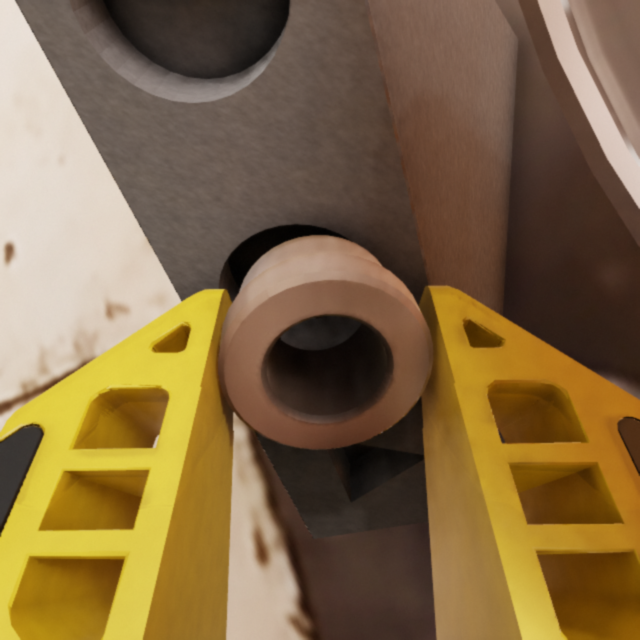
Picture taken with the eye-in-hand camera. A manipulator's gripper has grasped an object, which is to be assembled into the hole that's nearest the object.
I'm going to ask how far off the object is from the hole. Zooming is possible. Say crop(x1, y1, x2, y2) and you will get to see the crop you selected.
crop(80, 120, 450, 490)
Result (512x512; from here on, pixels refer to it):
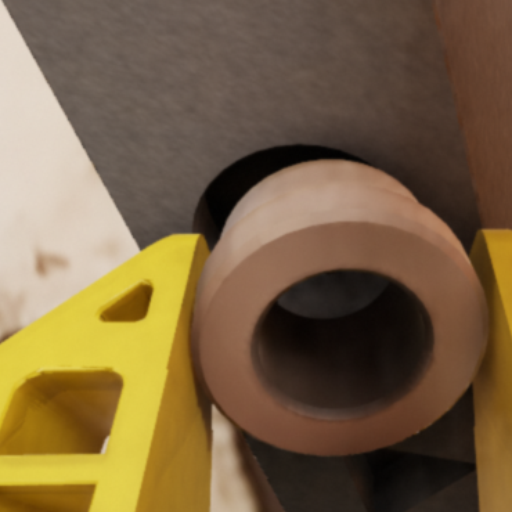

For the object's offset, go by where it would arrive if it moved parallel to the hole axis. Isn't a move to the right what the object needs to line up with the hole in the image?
No

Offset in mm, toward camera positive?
3 mm

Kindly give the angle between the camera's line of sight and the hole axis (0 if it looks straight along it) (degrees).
36 degrees

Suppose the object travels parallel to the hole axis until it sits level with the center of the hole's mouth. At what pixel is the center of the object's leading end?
[327, 229]

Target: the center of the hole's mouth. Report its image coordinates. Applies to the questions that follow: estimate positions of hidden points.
[303, 243]

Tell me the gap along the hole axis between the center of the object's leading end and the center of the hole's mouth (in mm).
6 mm

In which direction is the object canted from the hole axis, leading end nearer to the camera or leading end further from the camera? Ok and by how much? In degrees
Further, 8 degrees

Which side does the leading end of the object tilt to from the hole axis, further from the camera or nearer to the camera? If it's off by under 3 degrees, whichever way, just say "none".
Further

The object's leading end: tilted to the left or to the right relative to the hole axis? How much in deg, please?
Left, 6 degrees

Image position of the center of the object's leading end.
[326, 256]

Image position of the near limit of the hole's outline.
[308, 144]

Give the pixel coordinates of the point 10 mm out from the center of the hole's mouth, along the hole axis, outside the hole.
[300, 286]

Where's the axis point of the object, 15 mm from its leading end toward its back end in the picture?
[336, 315]
